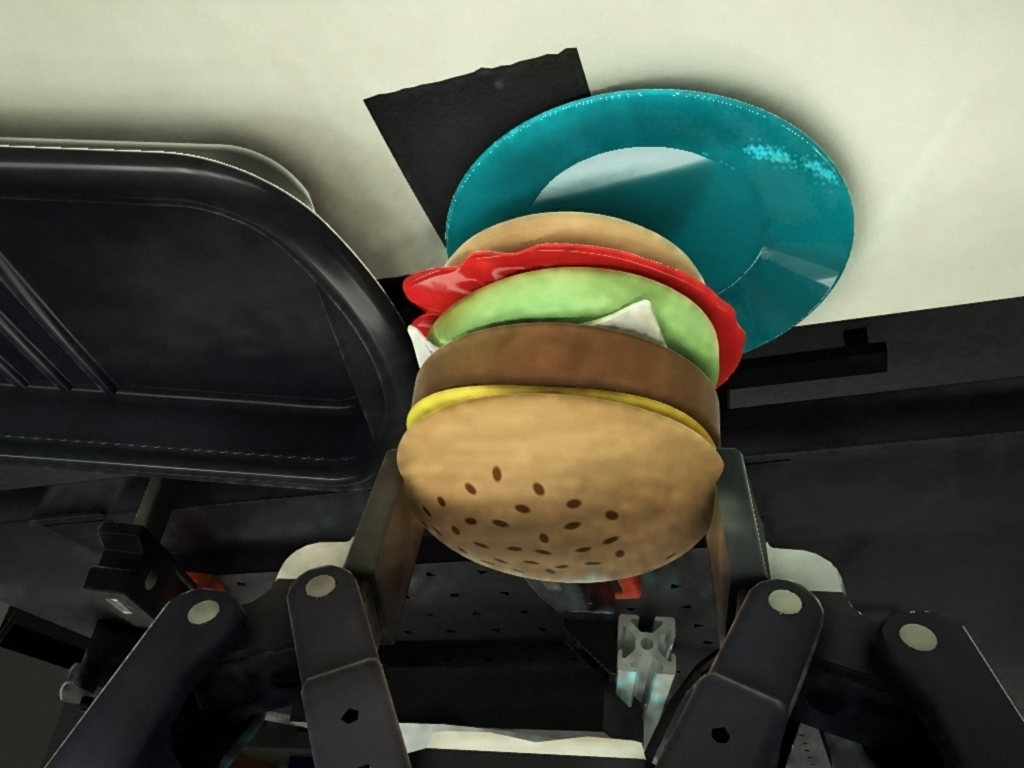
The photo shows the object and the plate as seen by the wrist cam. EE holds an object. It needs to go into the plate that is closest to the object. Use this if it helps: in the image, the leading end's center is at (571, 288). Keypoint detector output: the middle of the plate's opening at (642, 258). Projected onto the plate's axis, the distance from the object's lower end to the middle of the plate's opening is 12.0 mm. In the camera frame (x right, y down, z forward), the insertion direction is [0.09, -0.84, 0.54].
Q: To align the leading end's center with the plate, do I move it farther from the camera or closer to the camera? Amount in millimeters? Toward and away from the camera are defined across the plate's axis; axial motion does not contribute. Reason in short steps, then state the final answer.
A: Leading end at (571, 288), plate at (642, 258)
Gap along the axis ≈ 12.0 mm
Pushed straight in, it lands at (574, 251)
Its miss has a component of 5.8 px closer to the camera
Scale that way ≈ 2.69 px/mm
Offset = 5.8 / 2.69 = 2.2 mm
Answer: Farther, 2.2 mm
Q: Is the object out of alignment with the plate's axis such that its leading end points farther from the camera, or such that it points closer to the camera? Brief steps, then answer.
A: Leading end at (571, 288)
50 mm back along its center line: (558, 480)
If it were straight, that would be at (559, 472)
The difference has a component of 8.6 px farther from the camera
At about 2.1 px/mm, that's 8.6 / 2.1 = 4.1 mm
Its back end leans asin(4.1 / 50) = 5° that way, so its leading end points closer to the camera
Answer: Closer
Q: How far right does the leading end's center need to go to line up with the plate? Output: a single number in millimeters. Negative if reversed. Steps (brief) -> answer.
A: Leading end at (571, 288), plate at (642, 258)
Gap along the axis ≈ 12.0 mm
Pushed straight in, it lands at (574, 251)
Its miss has a component of 68.3 px left
Scale that way ≈ 3.99 px/mm
Offset = 68.3 / 3.99 = 17.1 mm
Answer: 17.1
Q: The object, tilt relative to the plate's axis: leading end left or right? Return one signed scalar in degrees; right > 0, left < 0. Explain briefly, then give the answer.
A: Leading end at (571, 288)
50 mm back along its center line: (558, 480)
If it were straight, that would be at (559, 472)
The difference has a component of 0.9 px left
At about 4.7 px/mm, that's 0.9 / 4.7 = 0.2 mm
Its back end leans asin(0.2 / 50) = 0° that way
Answer: 0
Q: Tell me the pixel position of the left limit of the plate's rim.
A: (457, 254)
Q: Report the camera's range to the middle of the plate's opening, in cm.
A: 20.6 cm
